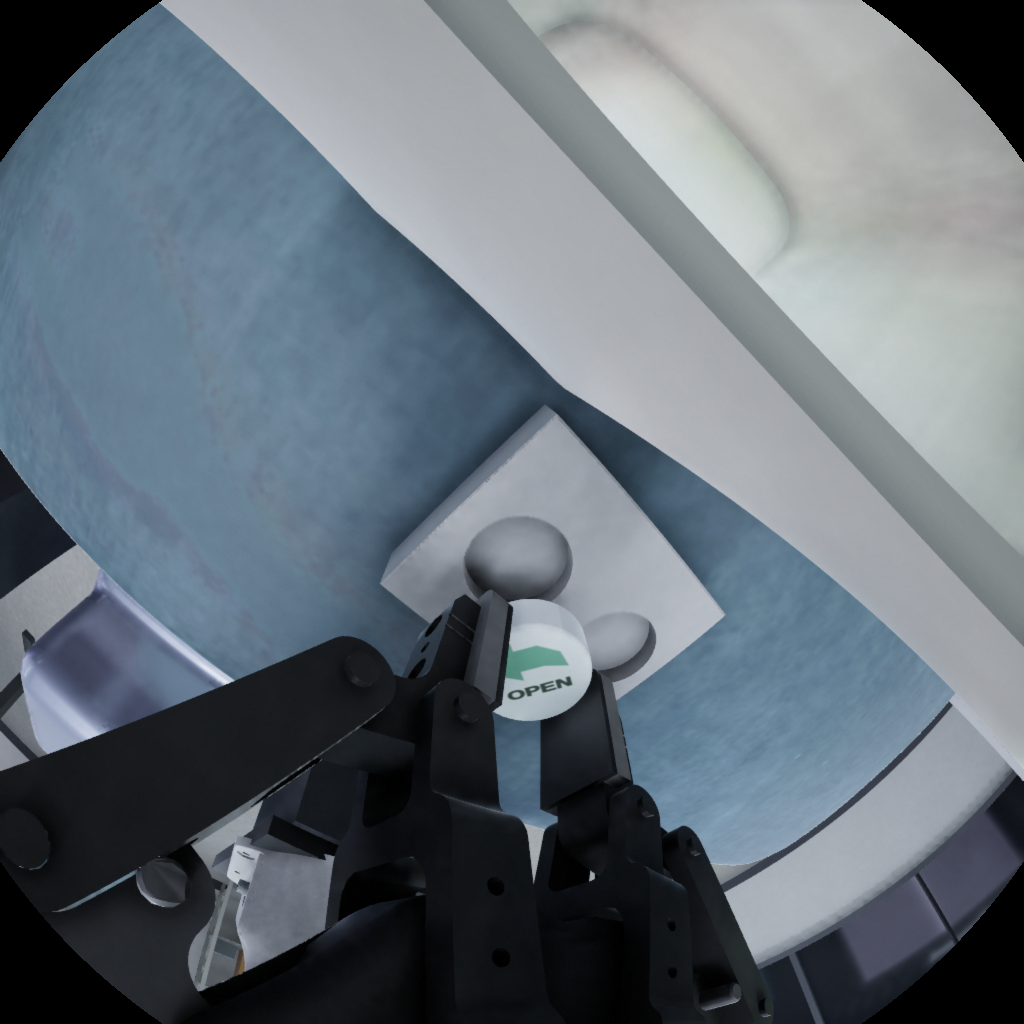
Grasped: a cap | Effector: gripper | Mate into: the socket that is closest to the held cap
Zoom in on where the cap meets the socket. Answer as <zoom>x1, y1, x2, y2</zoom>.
<zoom>380, 390, 680, 690</zoom>
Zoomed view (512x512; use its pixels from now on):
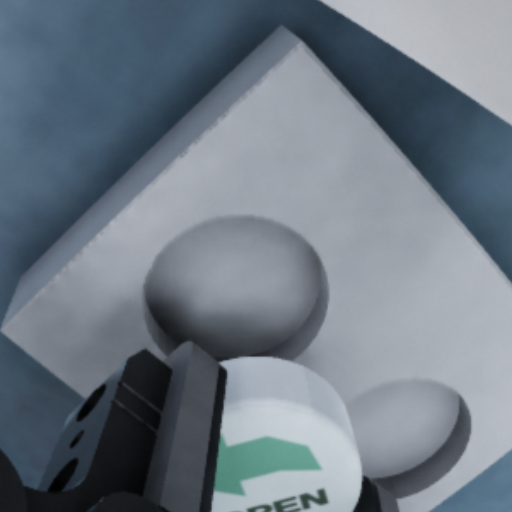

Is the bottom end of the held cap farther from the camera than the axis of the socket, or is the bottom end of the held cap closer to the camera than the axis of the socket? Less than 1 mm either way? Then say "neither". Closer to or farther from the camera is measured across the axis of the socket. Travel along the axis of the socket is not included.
farther

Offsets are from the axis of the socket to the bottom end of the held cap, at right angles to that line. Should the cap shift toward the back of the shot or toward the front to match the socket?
Toward the front

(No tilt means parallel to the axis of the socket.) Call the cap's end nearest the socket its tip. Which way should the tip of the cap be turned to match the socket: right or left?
Left

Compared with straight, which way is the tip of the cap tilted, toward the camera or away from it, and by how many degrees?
Away from the camera, 6°

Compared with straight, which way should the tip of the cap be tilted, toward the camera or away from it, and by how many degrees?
Toward the camera, 6°

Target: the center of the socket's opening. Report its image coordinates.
[236, 302]

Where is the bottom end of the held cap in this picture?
[253, 441]

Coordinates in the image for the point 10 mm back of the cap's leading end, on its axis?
[257, 477]

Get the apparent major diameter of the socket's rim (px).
188 px

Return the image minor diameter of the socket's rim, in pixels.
164 px

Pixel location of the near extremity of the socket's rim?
[221, 216]

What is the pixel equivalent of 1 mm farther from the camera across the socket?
4.7

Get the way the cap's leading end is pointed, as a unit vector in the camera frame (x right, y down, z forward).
[-0.01, -0.26, 0.96]

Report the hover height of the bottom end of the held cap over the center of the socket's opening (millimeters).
26.5 mm

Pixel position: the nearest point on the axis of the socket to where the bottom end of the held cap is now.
[250, 382]

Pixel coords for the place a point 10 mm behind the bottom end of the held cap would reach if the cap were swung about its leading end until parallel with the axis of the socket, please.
[260, 481]

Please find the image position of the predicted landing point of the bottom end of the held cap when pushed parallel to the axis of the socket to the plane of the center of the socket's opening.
[239, 356]

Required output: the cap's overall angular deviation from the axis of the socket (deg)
6°
